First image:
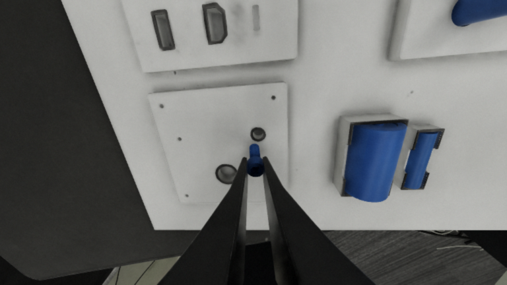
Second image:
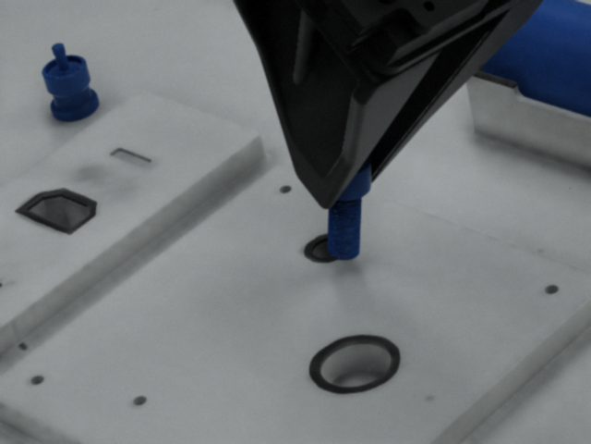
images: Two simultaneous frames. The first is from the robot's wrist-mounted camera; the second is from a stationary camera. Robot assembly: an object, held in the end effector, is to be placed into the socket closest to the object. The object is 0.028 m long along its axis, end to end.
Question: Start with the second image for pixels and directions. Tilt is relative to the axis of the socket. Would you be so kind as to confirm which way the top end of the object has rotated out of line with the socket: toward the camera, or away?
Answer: Toward
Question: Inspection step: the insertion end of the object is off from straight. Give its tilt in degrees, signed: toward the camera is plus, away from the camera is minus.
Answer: -4°
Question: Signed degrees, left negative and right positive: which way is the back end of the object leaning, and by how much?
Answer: +9°
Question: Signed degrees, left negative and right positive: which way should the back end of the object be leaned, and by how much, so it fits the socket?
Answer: -9°
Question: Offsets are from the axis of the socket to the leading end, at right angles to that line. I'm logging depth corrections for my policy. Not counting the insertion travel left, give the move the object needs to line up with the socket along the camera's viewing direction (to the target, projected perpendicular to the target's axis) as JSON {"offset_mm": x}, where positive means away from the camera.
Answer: {"offset_mm": 10}
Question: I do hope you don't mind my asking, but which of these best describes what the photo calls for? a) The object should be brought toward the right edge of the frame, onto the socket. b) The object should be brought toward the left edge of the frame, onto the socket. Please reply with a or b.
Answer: b
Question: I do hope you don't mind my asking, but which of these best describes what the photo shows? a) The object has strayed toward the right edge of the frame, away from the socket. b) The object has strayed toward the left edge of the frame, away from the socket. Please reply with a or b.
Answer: a
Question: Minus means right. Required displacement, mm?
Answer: 3 mm
